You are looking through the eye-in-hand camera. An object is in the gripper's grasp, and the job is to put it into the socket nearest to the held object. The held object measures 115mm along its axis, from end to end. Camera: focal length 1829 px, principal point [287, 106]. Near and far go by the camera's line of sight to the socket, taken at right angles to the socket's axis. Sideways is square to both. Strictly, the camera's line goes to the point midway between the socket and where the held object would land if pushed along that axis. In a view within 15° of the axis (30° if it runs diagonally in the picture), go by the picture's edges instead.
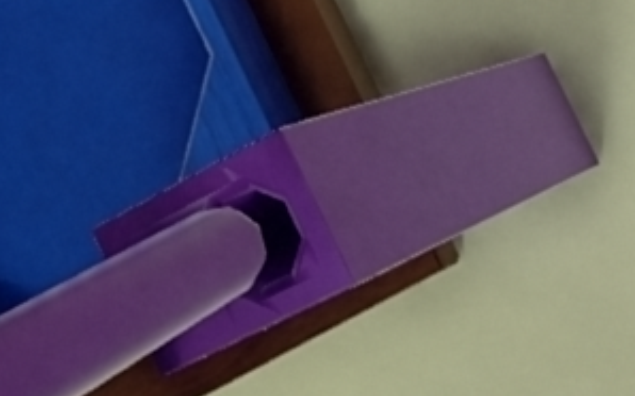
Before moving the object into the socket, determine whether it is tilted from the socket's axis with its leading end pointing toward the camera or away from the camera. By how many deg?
away, 2 deg
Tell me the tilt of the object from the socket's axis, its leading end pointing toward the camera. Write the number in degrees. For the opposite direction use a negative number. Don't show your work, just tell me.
-2
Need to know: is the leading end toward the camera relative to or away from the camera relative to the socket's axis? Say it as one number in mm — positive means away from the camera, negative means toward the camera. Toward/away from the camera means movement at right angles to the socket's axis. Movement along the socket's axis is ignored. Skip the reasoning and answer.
-6.6
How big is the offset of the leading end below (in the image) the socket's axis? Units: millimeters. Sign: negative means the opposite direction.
-0.3
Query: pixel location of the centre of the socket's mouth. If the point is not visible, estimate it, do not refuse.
[250, 240]
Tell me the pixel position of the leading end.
[235, 243]
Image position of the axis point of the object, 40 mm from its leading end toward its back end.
[43, 354]
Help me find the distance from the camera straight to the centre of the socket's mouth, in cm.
21.4 cm
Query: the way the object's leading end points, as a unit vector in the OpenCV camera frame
[0.40, -0.18, 0.90]
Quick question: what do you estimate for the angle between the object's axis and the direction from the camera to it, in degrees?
29 deg
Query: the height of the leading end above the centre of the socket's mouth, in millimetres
14.3 mm
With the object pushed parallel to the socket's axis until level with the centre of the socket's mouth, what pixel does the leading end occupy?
[295, 219]
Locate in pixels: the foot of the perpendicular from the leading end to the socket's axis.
[189, 264]
